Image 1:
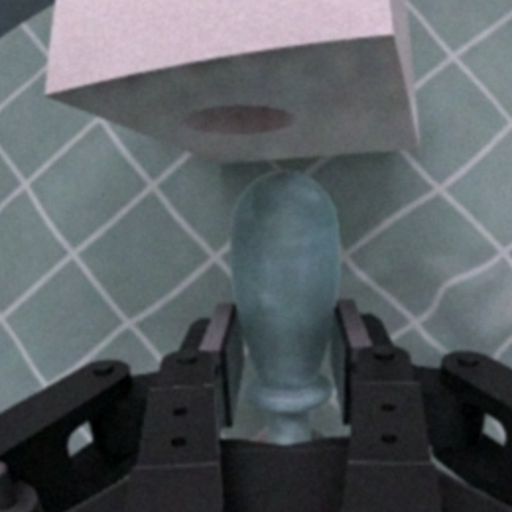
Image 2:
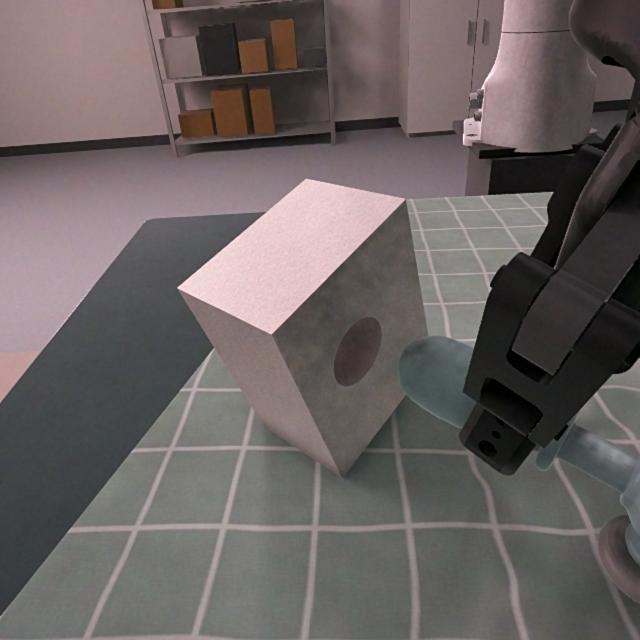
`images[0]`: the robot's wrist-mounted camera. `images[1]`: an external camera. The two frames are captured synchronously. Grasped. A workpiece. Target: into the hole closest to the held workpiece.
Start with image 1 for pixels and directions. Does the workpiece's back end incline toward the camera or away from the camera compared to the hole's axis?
Away
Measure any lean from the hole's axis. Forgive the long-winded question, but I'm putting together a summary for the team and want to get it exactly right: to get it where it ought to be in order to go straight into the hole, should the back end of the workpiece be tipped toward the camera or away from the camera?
Toward
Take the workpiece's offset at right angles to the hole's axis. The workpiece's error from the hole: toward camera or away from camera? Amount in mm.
Away from camera, 1.7 mm.
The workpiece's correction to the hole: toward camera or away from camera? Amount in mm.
Toward camera, 1.7 mm.
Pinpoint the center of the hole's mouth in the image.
(238, 121)
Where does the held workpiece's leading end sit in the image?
(282, 170)
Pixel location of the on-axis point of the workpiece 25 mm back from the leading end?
(285, 257)
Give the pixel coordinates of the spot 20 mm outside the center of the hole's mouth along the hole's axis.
(239, 189)
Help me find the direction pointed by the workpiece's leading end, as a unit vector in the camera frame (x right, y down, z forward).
[-0.03, -1.00, -0.06]
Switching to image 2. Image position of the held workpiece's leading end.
(403, 354)
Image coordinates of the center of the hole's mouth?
(358, 351)
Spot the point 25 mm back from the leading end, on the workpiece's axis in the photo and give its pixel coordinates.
(456, 382)
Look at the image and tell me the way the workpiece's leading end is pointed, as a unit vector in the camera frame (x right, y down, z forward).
[-0.74, -0.41, 0.53]
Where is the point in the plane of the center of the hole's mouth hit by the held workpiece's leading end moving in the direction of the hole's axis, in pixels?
(376, 342)
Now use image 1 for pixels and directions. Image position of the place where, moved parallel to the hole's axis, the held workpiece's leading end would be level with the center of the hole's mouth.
(281, 122)
